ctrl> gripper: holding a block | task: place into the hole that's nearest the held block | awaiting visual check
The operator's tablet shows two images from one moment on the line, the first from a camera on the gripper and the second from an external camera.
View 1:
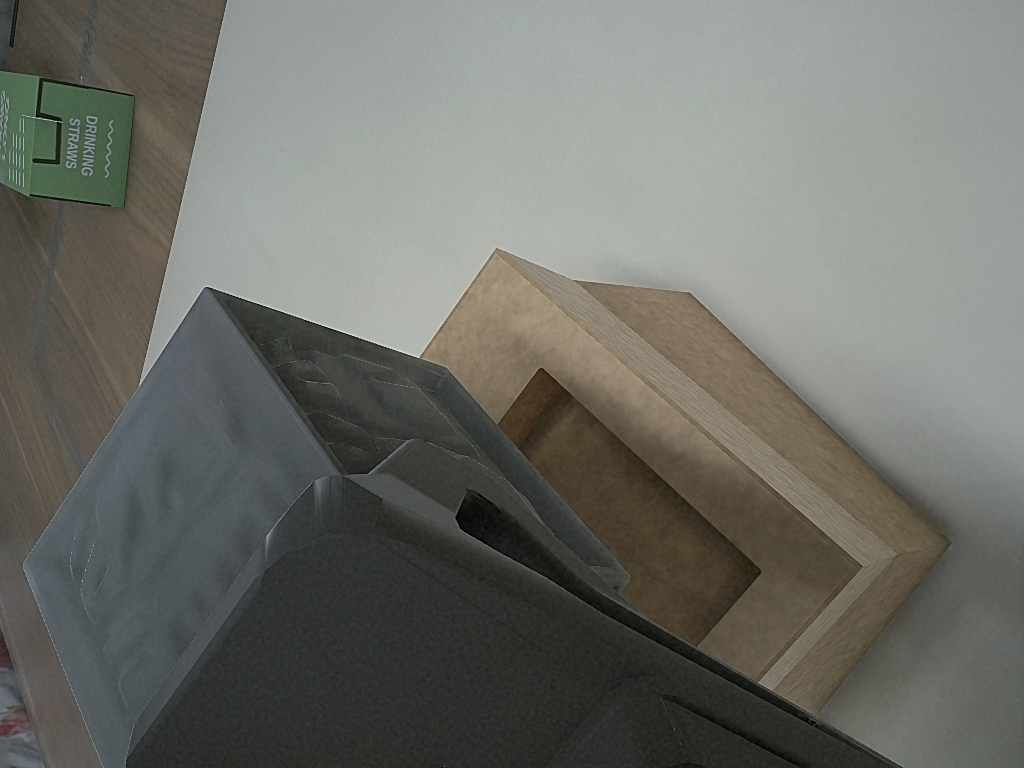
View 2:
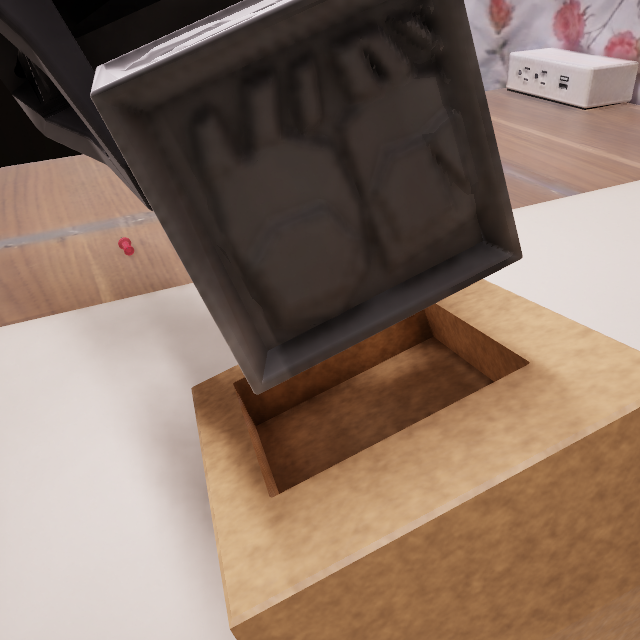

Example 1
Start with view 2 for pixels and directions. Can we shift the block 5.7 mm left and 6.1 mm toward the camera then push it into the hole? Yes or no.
No. That move goes the wrong way. Tilt the block's tail end 8 degrees away from the camera, pivoting on its leading end. Shift the block 5.7 mm left and 6.1 mm away from the camera. Then guide it straight in.
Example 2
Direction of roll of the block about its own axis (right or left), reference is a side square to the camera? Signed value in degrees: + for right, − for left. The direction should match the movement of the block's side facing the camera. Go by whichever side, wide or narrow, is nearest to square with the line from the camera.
10
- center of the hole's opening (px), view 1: (552, 575)
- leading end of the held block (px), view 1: (438, 578)
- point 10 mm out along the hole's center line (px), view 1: (527, 579)
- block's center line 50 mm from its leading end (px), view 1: (199, 563)
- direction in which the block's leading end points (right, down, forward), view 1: [0.57, 0.20, 0.80]
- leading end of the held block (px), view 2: (343, 273)
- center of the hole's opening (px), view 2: (358, 374)
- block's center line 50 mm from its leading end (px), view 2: (246, 33)
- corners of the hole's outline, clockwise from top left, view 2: (232, 383), (417, 291), (531, 362), (270, 498)
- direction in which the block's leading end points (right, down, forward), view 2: [0.35, 0.79, 0.50]
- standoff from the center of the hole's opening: 26.6 mm
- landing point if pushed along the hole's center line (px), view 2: (385, 376)
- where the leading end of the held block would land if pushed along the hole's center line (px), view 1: (514, 567)
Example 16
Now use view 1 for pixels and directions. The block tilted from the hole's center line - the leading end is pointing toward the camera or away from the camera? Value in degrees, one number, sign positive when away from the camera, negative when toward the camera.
-4
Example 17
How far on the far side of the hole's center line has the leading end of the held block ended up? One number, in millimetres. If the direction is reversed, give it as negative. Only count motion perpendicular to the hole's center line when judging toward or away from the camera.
8.0
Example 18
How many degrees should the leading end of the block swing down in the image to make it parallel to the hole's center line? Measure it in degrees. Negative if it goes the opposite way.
-7
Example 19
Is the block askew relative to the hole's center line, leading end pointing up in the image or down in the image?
down
